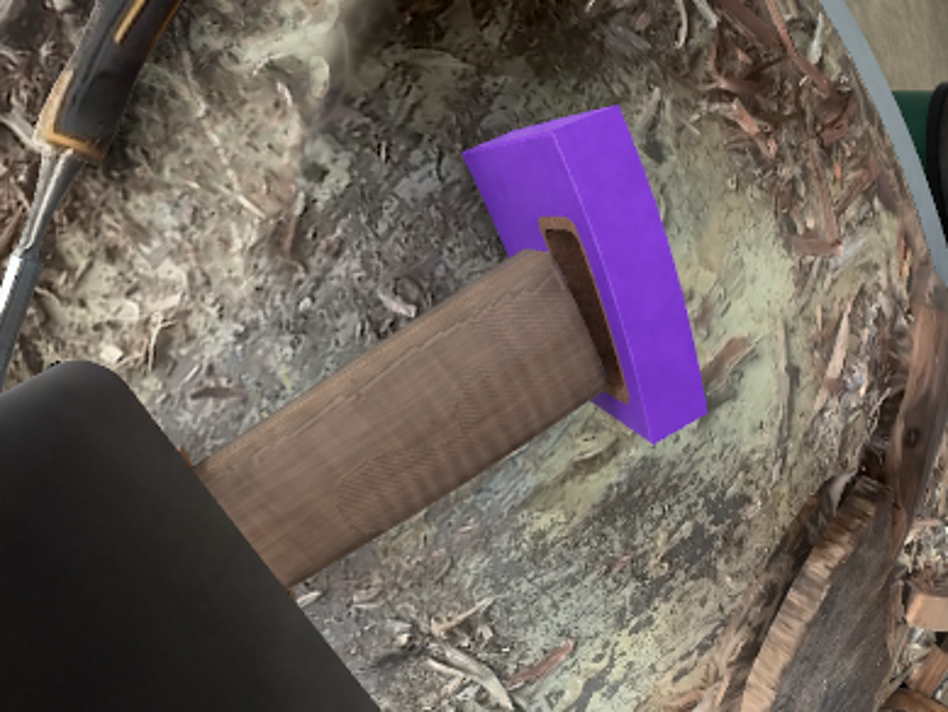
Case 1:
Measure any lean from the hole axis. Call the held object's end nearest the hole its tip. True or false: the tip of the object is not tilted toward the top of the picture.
False

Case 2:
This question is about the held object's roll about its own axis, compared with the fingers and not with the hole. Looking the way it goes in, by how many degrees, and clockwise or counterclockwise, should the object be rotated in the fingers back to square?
It should be rotated 3° counterclockwise back to square.

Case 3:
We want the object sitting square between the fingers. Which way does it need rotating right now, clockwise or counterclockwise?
It needs rotating counterclockwise, by 3°.

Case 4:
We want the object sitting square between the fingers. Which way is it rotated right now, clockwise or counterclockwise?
Right now it's rotated clockwise, by 3°.
